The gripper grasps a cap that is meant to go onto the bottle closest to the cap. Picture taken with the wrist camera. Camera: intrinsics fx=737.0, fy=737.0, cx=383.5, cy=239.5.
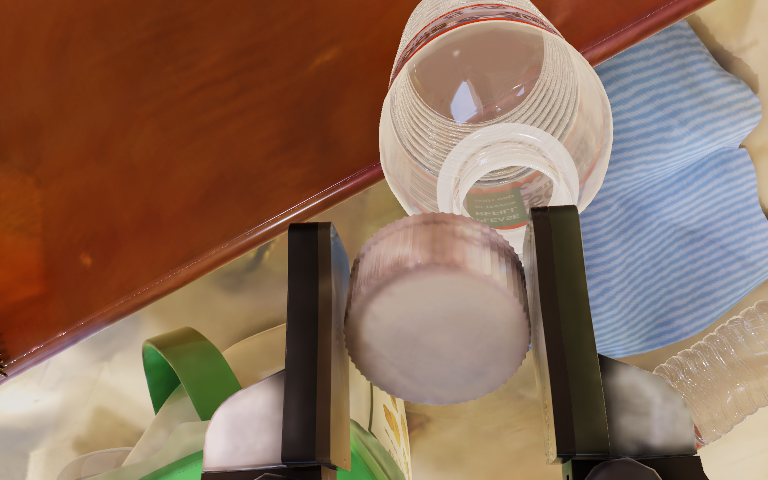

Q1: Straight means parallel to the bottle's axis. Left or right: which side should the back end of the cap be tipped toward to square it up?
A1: Right

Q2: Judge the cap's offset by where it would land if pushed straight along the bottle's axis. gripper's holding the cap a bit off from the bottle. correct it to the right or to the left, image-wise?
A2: to the right

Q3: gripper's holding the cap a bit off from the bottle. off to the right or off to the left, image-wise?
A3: to the left

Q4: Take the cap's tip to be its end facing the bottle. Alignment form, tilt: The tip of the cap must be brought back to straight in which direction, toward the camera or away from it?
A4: The tip must be brought back 8.1° away from the camera.
